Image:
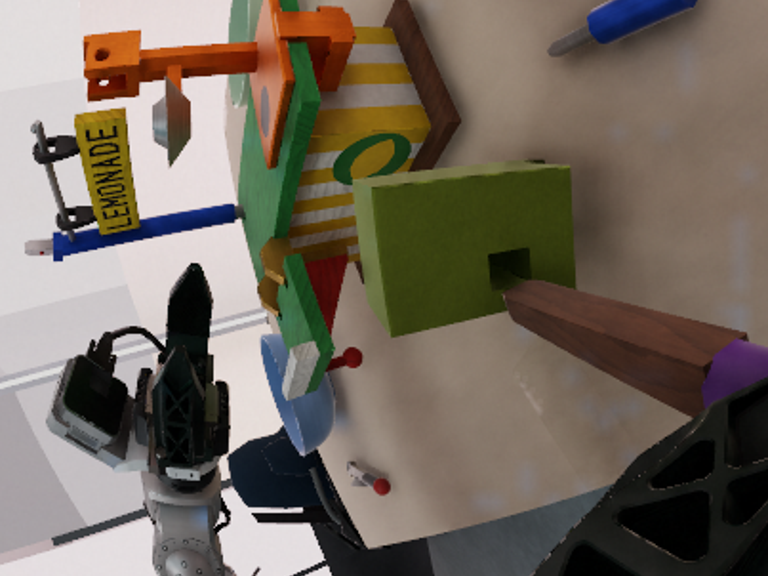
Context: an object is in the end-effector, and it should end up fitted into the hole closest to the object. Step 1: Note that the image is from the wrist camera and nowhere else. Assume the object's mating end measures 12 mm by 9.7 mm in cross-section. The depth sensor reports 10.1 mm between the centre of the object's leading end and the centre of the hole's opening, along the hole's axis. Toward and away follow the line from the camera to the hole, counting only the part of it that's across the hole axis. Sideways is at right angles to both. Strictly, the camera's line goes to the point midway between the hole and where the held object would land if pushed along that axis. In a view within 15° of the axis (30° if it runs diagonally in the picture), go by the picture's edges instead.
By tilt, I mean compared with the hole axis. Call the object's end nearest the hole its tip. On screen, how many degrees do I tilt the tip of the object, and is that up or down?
3°, up
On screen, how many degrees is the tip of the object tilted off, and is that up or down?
3°, down
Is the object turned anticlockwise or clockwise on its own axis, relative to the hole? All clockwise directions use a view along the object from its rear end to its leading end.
anticlockwise
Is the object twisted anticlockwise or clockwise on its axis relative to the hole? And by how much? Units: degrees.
12° anticlockwise
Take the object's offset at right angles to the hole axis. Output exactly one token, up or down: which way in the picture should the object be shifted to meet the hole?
up
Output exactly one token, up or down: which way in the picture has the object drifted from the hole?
down
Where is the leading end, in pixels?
(518, 296)
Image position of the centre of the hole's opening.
(510, 269)
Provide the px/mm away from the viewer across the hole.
3.0
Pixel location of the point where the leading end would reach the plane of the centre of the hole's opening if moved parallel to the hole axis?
(503, 288)
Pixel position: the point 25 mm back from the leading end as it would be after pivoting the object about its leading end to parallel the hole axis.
(565, 322)
